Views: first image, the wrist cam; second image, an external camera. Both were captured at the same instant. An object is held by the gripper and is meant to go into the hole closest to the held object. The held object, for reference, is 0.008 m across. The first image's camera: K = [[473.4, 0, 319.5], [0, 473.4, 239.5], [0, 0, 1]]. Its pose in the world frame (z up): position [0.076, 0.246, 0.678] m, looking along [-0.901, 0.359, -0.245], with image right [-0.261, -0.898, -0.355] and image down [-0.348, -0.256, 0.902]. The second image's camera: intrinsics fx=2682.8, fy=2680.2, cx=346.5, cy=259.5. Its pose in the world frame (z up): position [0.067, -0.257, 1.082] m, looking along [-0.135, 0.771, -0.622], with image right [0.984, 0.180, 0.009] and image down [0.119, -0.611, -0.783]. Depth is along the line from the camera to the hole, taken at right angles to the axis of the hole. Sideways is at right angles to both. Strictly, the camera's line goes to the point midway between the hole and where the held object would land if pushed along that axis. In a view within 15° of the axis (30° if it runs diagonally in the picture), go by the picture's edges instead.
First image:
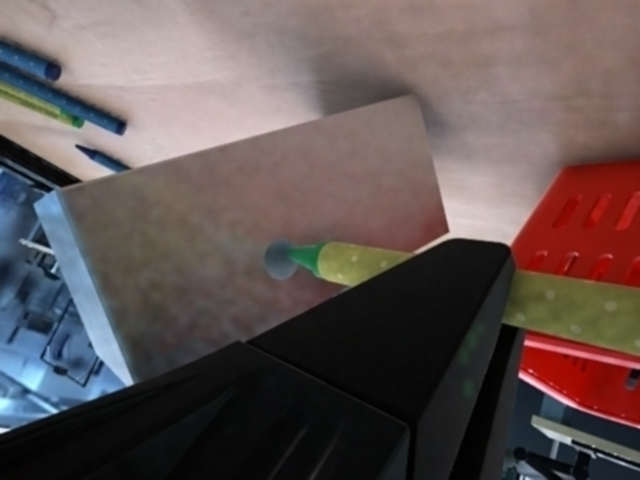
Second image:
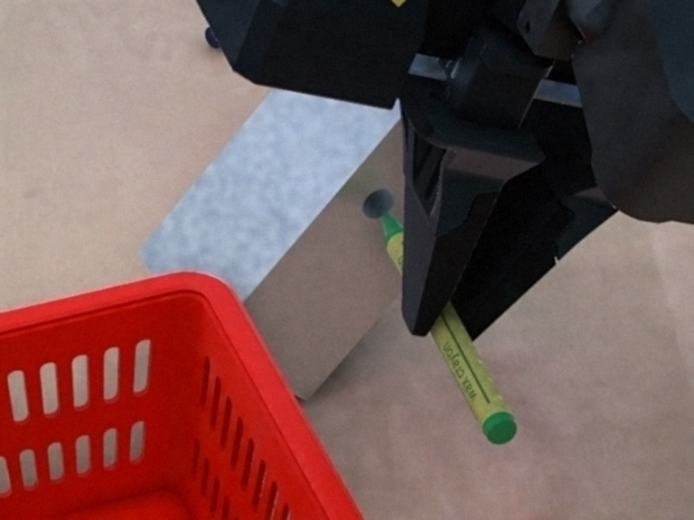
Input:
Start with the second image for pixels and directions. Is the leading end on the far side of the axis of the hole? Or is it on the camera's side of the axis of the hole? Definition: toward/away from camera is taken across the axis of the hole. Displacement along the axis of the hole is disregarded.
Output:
far side
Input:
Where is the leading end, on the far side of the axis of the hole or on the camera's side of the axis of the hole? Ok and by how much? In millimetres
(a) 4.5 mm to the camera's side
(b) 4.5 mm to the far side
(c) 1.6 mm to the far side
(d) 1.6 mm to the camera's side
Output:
c
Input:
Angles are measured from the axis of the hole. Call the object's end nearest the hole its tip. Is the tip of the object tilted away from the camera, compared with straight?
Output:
Yes
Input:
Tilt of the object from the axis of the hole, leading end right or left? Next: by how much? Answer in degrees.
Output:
right, 6.3°
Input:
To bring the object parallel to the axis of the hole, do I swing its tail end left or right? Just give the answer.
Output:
right
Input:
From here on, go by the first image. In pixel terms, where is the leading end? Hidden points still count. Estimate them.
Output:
(289, 252)
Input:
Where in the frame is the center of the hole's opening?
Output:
(281, 259)
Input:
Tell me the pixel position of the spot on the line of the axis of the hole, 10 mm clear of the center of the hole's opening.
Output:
(305, 261)
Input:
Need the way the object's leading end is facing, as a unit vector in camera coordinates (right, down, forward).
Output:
[-0.67, -0.10, 0.74]
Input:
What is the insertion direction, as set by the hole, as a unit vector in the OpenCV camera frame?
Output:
[-0.58, 0.00, 0.82]
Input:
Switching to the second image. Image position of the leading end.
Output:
(385, 214)
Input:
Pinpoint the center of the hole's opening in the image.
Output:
(378, 203)
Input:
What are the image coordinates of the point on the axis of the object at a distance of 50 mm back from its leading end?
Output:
(445, 327)
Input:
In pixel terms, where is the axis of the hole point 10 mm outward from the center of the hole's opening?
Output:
(395, 225)
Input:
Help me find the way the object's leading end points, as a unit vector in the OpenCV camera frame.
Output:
[-0.29, -0.57, 0.77]
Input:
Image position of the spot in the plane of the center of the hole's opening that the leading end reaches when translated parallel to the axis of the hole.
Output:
(380, 208)
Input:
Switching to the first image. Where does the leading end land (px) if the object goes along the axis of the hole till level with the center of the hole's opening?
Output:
(282, 252)
